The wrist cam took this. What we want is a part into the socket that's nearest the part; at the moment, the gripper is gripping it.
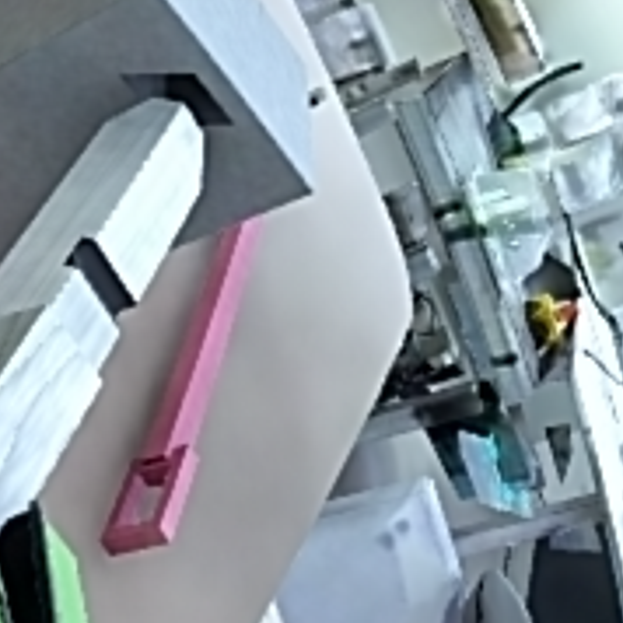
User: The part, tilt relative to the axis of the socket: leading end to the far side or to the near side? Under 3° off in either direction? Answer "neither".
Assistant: Far side
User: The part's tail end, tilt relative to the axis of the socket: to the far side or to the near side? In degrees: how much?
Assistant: 8° to the near side
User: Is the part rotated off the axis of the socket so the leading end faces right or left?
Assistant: Right
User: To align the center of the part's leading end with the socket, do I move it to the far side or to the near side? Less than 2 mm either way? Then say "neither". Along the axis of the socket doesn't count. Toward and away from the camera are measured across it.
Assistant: neither
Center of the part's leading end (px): (178, 116)
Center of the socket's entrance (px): (178, 99)
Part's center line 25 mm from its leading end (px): (120, 206)
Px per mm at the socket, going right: 6.4
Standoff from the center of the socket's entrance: 3.4 mm
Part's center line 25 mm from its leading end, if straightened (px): (170, 233)
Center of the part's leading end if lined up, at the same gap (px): (177, 113)
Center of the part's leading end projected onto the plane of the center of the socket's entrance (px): (179, 102)
